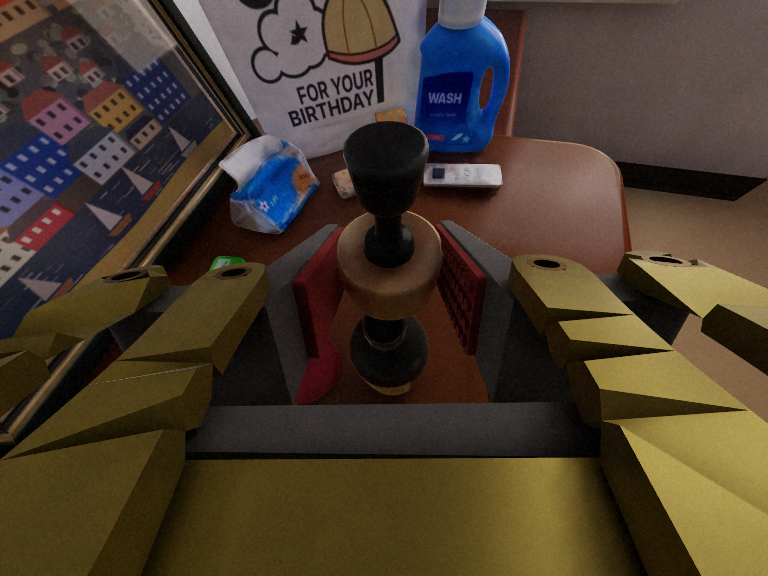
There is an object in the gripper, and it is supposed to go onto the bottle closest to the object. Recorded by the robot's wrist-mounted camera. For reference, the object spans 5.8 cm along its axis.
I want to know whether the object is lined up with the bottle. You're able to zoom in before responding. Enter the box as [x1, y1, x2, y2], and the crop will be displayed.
[210, 10, 580, 380]
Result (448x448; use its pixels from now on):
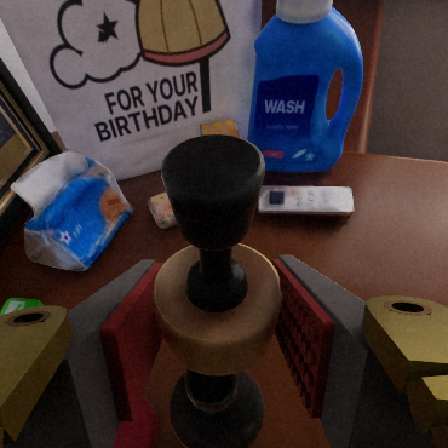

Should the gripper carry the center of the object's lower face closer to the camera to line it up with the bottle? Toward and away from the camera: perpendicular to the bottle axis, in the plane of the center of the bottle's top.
No

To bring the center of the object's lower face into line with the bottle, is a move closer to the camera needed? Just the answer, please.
No

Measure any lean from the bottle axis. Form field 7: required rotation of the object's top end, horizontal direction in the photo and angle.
Left, 2°

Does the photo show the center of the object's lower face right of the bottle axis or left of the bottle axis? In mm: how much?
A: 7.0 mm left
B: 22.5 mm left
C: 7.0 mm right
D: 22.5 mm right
C

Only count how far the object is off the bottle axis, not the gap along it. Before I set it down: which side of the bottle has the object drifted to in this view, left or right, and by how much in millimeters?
Right, 7.0 millimeters

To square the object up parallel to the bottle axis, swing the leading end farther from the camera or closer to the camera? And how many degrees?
Farther, 2°

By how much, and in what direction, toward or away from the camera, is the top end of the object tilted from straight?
2° away from the camera

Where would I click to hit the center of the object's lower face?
(217,326)

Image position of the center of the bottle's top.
(210,379)

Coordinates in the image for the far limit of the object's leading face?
(210,284)

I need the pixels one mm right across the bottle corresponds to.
1.7

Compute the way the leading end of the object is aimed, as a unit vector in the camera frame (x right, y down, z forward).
[0.04, 0.48, 0.87]

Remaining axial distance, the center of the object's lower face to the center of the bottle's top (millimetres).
79.6 mm

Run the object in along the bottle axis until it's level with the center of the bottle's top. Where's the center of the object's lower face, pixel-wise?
(224,392)
